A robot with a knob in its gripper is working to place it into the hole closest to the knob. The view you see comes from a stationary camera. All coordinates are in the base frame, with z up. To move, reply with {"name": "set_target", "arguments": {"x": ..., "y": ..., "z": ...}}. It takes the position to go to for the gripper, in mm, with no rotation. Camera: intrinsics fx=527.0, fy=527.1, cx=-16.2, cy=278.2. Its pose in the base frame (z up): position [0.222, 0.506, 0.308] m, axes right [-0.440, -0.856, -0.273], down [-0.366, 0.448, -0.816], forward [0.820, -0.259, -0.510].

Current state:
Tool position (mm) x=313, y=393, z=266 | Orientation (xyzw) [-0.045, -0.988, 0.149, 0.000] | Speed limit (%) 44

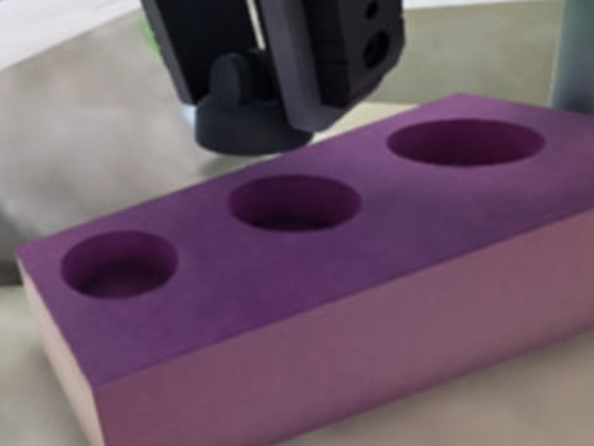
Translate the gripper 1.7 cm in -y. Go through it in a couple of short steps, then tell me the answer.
Now at x=313, y=393, z=266
Move by x=0, y=-17, z=0
x: 313 + 0 = 313
y: 393 - 17 = 376
z: 266 + 0 = 266
Answer: {"name": "set_target", "arguments": {"x": 313, "y": 376, "z": 266}}
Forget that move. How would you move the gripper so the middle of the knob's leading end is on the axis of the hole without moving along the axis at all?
{"name": "set_target", "arguments": {"x": 300, "y": 396, "z": 266}}
